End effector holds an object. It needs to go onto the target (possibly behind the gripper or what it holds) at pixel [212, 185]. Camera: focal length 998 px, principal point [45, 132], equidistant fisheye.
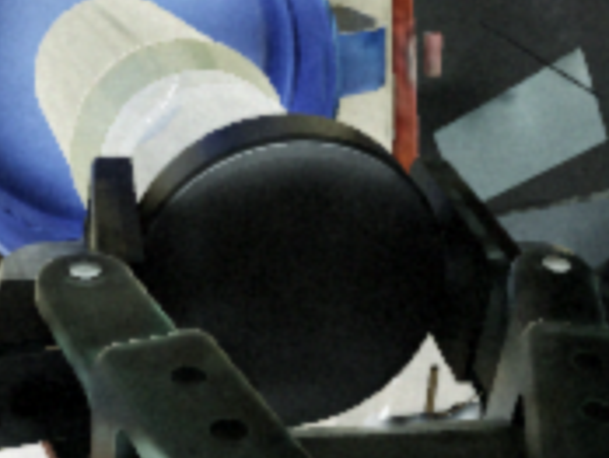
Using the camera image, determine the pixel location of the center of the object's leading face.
[278, 262]

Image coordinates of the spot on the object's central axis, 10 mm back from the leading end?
[289, 290]

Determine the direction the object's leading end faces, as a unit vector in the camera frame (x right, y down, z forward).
[0.04, -0.31, 0.95]

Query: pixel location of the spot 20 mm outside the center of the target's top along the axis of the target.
[244, 221]

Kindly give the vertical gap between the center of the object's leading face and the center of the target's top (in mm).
37.3 mm

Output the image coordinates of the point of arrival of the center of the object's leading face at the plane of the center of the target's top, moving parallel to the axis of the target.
[212, 187]

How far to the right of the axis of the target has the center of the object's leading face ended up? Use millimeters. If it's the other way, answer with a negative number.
0.1

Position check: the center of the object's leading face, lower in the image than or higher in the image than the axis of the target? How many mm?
lower, 0.4 mm

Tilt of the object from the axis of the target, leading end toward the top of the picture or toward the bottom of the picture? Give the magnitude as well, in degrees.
up, 2°

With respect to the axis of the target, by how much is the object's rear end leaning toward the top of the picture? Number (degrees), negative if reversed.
-2

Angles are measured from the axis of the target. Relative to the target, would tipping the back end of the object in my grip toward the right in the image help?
Yes

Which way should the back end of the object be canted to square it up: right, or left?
It should be canted right.

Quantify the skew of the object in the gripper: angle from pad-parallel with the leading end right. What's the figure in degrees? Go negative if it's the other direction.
0
